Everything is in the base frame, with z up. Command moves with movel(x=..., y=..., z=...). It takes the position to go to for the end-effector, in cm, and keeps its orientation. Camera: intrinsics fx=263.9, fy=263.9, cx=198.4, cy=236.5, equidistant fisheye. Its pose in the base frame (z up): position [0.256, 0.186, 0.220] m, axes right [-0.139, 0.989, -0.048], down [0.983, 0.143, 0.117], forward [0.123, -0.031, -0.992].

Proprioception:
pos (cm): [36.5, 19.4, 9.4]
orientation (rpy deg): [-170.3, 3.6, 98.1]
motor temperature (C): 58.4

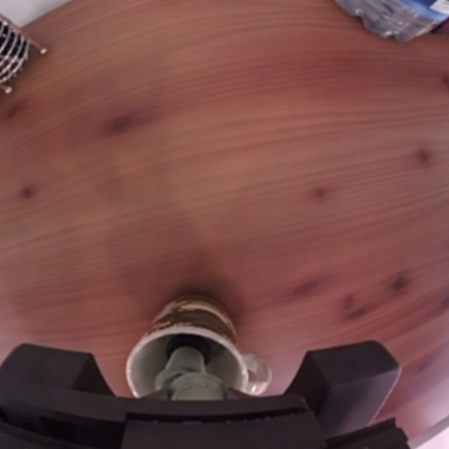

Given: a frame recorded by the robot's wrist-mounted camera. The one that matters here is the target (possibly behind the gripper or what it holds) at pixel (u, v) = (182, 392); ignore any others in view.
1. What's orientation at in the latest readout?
[-170.3, 3.6, 98.1]
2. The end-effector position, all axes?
[36.5, 19.4, 9.4]
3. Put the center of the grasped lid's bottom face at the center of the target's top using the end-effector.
movel(x=36.9, y=18.4, z=8.6)
